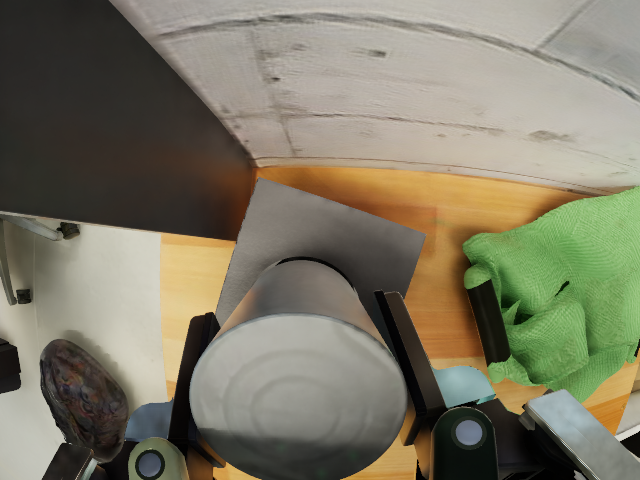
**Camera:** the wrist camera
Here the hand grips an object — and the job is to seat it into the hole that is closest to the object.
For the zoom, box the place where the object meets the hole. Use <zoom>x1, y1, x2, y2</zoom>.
<zoom>180, 210, 430, 460</zoom>
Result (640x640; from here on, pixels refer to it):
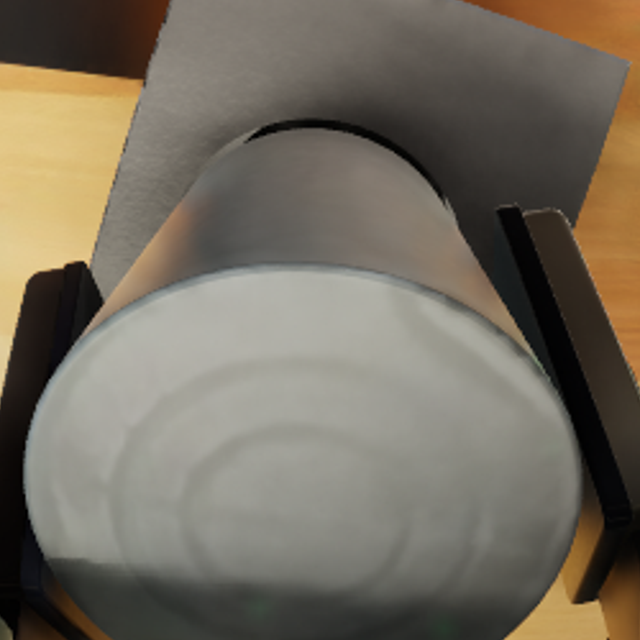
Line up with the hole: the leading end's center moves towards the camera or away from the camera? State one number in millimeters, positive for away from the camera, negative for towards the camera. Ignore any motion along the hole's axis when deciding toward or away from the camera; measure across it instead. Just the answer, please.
0
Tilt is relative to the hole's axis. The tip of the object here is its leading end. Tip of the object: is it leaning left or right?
Left.
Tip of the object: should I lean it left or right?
Right.
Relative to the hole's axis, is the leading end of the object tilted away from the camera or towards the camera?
Towards
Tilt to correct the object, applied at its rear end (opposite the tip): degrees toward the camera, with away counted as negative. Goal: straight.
2°
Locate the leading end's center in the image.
(312, 273)
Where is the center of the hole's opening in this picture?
(312, 268)
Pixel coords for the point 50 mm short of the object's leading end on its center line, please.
(304, 454)
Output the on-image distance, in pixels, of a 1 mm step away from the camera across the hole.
6.4
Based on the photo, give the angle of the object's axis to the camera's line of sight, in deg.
19°
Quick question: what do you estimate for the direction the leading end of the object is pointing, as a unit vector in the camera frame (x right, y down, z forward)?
[-0.04, -0.08, 1.00]
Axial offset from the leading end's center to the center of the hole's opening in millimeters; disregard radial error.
4 mm
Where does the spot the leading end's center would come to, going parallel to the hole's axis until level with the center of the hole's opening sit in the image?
(314, 267)
